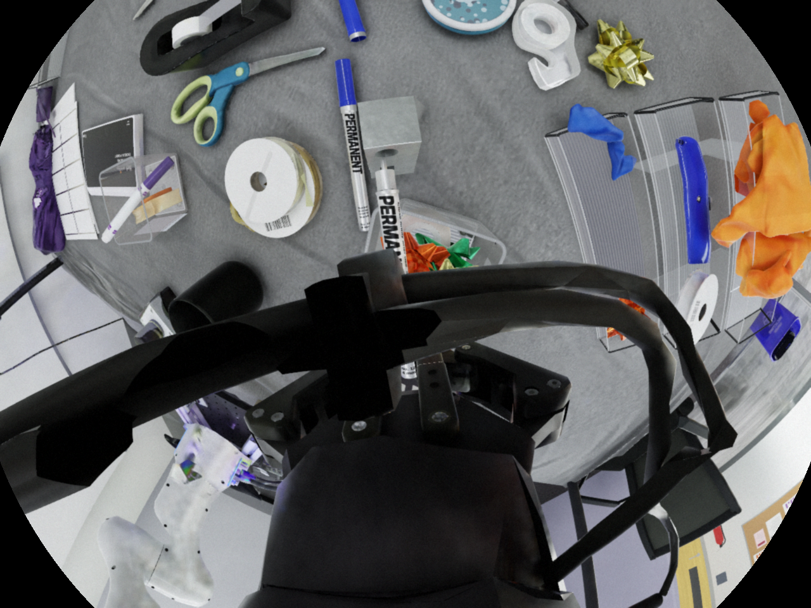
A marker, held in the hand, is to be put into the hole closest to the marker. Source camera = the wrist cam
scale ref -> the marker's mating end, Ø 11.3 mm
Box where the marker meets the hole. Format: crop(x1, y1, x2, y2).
crop(320, 130, 420, 230)
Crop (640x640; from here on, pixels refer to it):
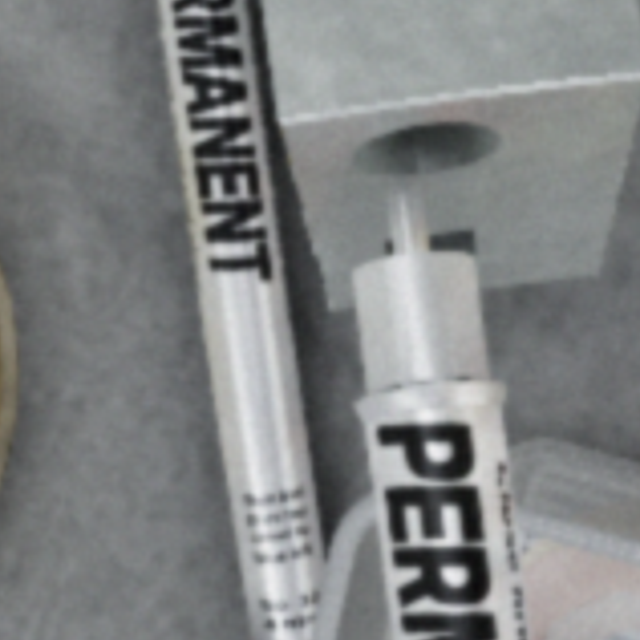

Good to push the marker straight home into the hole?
Not yet. Swing the marker's tail end 4 degrees toward the viewer, pivoting on its leading end. Shift the marker 2.6 mm to the right. Then slide it straight in.

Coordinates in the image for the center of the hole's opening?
(426, 149)

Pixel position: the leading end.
(403, 181)

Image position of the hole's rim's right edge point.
(502, 139)

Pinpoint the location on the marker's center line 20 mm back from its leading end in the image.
(428, 385)

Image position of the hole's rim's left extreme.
(350, 161)

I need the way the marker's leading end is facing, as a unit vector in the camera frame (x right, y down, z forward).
[-0.12, -0.97, -0.23]

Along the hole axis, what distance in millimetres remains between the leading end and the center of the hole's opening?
2.9 mm

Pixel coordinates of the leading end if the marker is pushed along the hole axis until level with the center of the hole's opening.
(398, 153)

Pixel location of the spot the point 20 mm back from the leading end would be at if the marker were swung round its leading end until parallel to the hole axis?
(432, 382)
